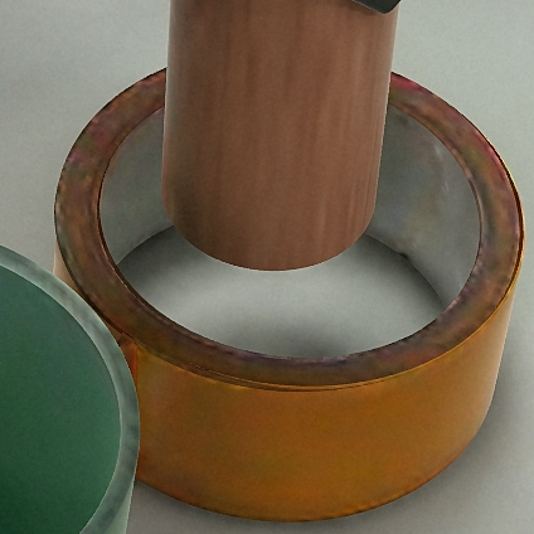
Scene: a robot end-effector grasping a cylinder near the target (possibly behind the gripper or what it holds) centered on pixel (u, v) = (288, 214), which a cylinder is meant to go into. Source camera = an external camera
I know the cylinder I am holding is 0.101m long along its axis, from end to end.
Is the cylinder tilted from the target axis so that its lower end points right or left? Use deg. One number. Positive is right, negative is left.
1.1

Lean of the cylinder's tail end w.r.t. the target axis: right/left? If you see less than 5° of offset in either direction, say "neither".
neither

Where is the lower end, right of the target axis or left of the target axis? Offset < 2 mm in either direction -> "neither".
left

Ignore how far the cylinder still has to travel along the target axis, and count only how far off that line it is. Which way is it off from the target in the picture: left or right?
Left

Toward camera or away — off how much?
2.2 mm away from the camera.

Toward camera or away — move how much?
2.2 mm toward the camera.

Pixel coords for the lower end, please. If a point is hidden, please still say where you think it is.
(268, 193)

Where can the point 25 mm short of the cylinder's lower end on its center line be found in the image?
(275, 105)

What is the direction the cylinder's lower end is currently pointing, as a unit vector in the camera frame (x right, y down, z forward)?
[-0.07, 0.67, 0.74]

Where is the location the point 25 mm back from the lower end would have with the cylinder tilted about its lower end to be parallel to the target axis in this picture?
(278, 105)

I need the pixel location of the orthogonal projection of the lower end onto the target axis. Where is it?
(289, 204)

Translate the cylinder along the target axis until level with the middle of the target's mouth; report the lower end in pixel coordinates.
(267, 203)

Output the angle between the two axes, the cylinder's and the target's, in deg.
1.4
